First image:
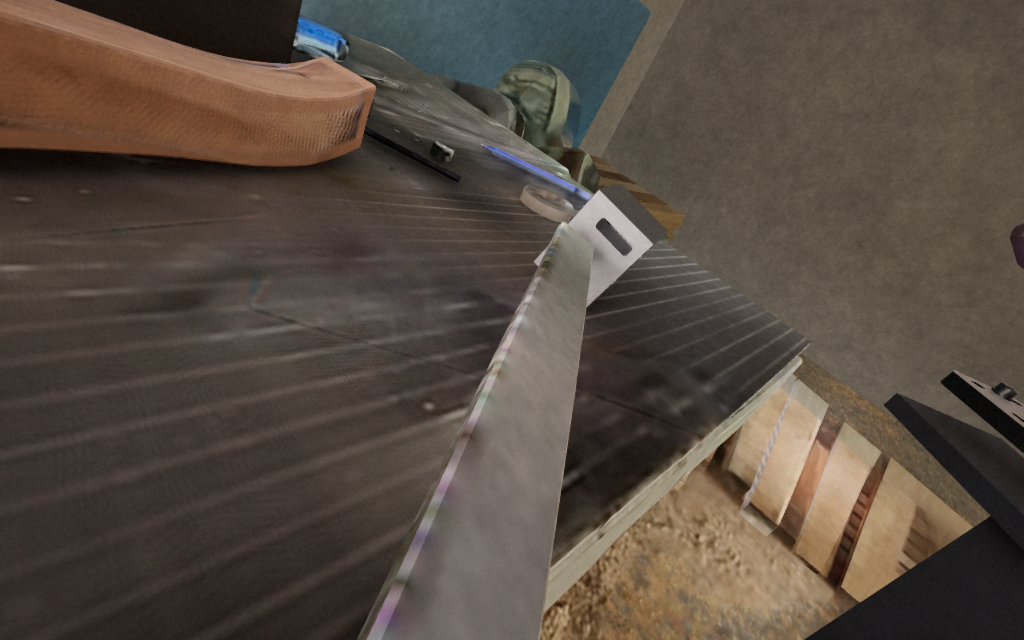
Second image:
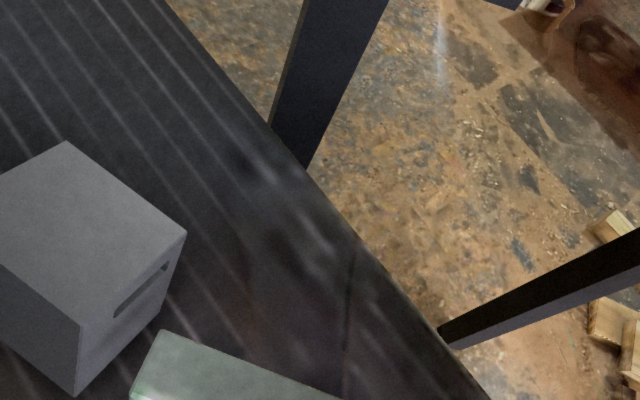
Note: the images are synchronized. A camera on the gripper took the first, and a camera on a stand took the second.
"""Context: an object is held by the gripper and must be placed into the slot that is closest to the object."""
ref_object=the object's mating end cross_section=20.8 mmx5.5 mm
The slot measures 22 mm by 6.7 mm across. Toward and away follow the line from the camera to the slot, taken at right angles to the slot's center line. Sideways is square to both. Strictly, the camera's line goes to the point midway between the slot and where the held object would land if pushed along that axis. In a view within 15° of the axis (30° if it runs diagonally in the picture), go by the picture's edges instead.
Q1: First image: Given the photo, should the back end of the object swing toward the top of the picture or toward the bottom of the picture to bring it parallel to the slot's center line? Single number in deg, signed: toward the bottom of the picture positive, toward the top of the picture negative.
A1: -11
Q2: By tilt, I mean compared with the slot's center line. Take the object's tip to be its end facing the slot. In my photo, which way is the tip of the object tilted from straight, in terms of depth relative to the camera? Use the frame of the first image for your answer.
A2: Away from the camera
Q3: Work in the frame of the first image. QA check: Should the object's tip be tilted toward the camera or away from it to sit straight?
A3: The tip should be tilted 10° toward the camera.
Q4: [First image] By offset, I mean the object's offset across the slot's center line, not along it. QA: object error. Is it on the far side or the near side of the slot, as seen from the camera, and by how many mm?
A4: Far side, 12.9 mm
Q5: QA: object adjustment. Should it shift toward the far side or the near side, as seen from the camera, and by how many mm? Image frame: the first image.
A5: Near side, 12.9 mm
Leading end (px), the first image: (576, 237)
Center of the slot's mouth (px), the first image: (613, 237)
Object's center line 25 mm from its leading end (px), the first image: (572, 250)
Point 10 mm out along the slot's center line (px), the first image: (608, 240)
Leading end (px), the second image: (142, 360)
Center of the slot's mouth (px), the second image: (142, 288)
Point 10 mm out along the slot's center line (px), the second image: (170, 309)
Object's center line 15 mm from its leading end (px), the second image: (193, 380)
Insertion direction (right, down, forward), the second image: [-0.81, -0.59, 0.06]
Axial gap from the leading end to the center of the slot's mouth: 12.6 mm
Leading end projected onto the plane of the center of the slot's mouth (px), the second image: (107, 333)
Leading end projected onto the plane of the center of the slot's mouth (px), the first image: (584, 233)
